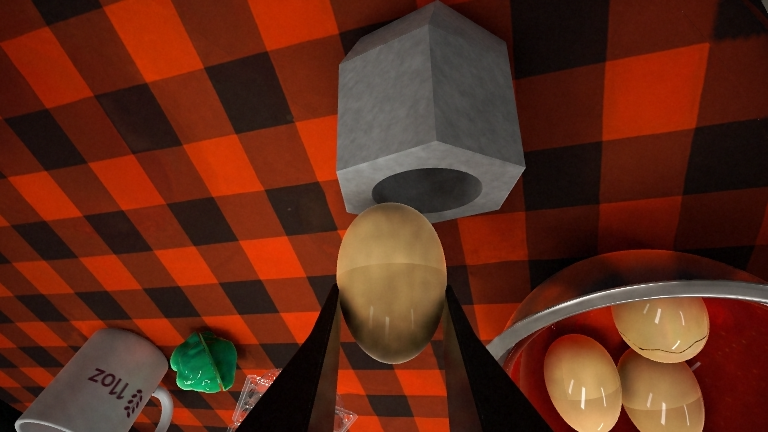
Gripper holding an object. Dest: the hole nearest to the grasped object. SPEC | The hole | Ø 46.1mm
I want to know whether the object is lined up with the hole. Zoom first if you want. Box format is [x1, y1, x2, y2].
[250, 130, 530, 410]
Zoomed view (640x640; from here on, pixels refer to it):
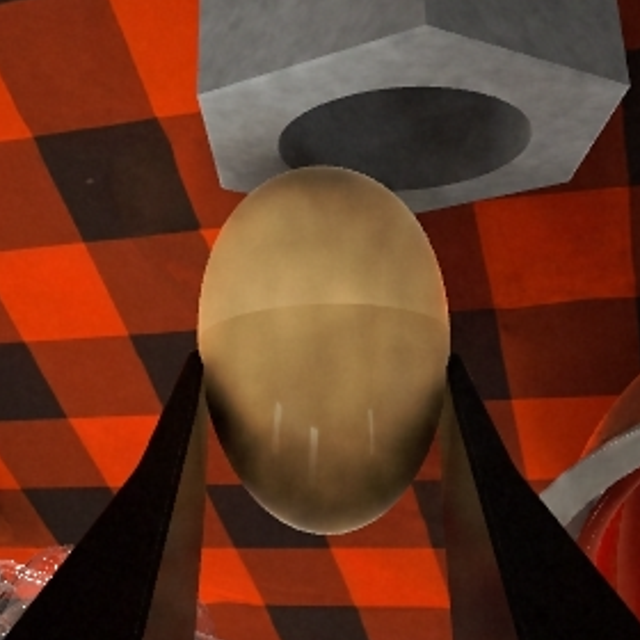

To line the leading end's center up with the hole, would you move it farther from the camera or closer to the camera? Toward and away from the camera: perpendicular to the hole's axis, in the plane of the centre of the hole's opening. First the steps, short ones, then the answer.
Leading end at (318,173), hole at (403,145)
Gap along the axis ≈ 1.6 mm
Pushed straight in, it lands at (318,165)
Its miss has a component of 16.7 px farther from the camera
Scale that way ≈ 2.12 px/mm
Offset = 16.7 / 2.12 = 7.9 mm
Answer: Closer

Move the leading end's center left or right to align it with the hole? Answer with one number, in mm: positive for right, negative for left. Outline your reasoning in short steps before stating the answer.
Leading end at (318,173), hole at (403,145)
Gap along the axis ≈ 1.6 mm
Pushed straight in, it lands at (318,165)
Its miss has a component of 86.1 px left
Scale that way ≈ 5.34 px/mm
Offset = 86.1 / 5.34 = 16.1 mm
Answer: 16.1

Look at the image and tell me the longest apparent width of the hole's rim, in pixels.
255 px

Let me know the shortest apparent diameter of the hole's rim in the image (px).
103 px

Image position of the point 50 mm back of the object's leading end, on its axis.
(327,441)

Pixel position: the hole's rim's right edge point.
(530,139)

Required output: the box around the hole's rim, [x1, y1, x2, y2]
[277, 86, 531, 190]

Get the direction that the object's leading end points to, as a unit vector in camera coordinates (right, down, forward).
[-0.03, -0.94, 0.35]

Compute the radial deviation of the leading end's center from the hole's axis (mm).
18.0 mm
